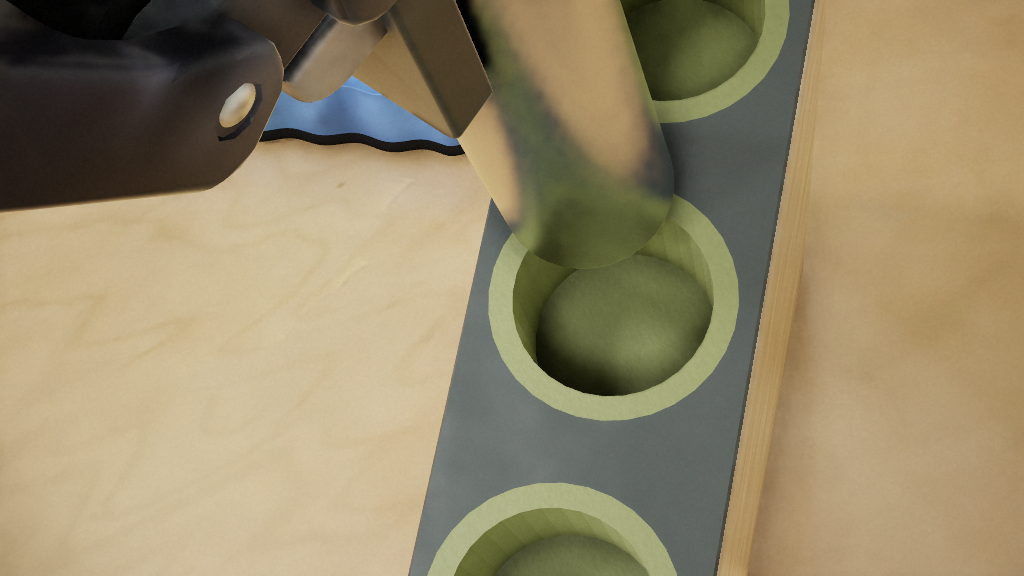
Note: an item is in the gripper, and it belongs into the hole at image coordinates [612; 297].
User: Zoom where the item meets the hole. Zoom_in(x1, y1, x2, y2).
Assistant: zoom_in(350, 0, 900, 550)
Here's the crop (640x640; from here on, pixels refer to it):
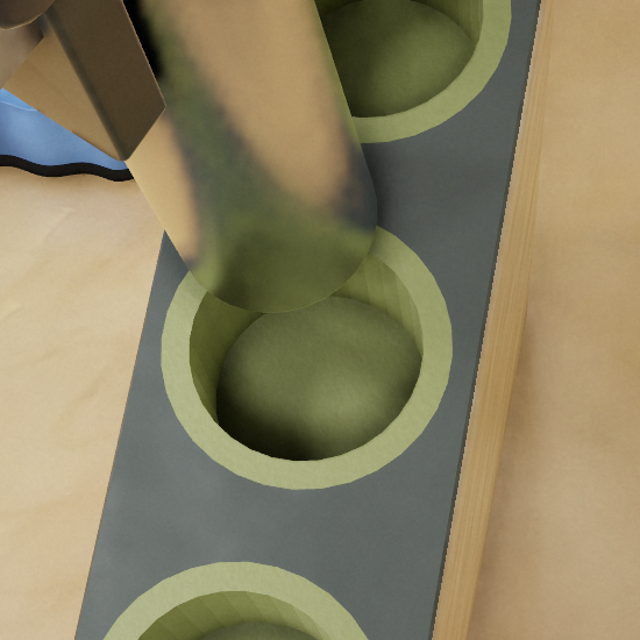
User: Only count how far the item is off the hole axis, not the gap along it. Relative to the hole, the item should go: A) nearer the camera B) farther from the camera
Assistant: A
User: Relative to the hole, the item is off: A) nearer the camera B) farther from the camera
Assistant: B
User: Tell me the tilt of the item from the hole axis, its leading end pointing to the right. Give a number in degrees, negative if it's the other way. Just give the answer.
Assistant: 3
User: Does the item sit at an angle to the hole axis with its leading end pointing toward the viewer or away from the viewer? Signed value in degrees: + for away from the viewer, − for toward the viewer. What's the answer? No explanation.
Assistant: -4
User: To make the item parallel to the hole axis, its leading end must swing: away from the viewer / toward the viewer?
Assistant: Away
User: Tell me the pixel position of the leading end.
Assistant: (278, 223)
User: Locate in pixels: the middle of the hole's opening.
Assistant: (305, 346)
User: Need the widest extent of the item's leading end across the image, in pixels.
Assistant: 201
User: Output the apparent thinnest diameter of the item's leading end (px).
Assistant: 180
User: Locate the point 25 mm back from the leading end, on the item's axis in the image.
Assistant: (241, 139)
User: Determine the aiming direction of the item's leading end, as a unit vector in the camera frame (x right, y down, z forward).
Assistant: [0.22, 0.34, 0.92]
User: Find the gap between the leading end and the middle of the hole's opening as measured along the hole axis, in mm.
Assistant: 1
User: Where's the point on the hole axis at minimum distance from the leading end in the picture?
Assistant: (303, 343)
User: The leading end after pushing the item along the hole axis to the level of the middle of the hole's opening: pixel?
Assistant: (280, 227)
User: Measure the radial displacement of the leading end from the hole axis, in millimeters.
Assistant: 17
